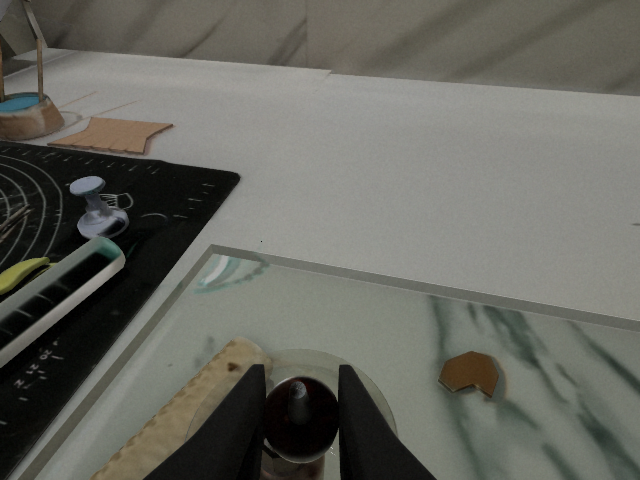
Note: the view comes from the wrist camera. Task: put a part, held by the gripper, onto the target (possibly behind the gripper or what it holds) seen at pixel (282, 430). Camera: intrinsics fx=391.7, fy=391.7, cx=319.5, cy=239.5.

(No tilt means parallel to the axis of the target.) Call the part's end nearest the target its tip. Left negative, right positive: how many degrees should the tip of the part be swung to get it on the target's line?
-2°
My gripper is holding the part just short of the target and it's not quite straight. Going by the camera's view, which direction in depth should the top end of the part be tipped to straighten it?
Away from the camera
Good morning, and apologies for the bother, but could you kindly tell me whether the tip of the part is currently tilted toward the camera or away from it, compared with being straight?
Away
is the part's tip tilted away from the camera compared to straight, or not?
yes
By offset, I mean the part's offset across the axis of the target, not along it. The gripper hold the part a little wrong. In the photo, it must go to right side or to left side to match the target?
Left side
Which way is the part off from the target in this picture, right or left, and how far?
Right, 5.9 mm
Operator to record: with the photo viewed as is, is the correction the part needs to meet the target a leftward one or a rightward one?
Leftward
